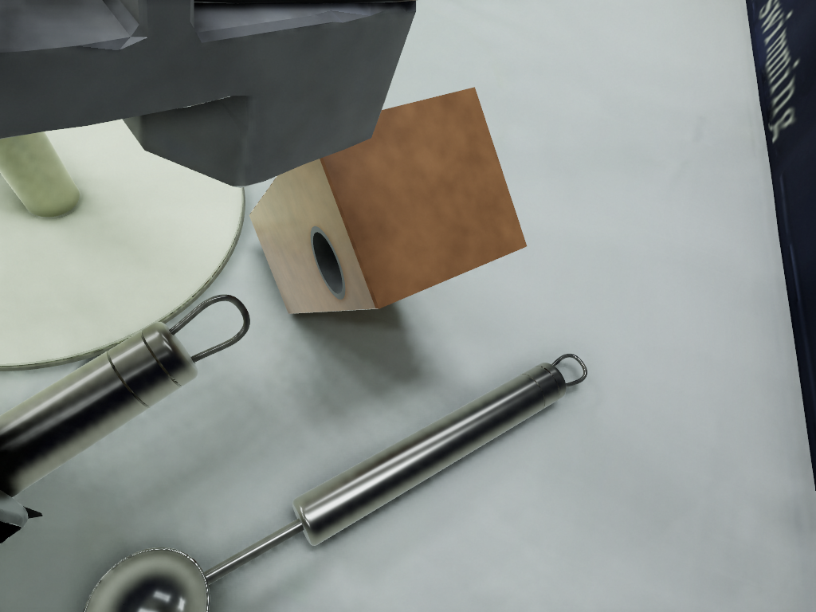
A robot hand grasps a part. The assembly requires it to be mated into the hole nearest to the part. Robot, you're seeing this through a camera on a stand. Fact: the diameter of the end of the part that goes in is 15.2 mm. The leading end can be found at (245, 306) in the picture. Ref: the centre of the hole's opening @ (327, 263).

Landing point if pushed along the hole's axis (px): (335, 273)
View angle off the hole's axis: 73 degrees
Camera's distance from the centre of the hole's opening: 13.5 cm
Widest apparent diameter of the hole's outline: 66 px
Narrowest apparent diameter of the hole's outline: 19 px
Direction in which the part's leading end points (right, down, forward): [0.78, -0.55, 0.29]
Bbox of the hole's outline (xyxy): [313, 232, 342, 293]

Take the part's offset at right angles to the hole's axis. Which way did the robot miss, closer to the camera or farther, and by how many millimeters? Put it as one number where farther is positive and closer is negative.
-3 mm
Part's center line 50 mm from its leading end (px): (32, 439)

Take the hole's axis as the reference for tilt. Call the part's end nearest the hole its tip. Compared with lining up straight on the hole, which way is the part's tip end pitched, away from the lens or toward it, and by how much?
Toward the lens, 4°
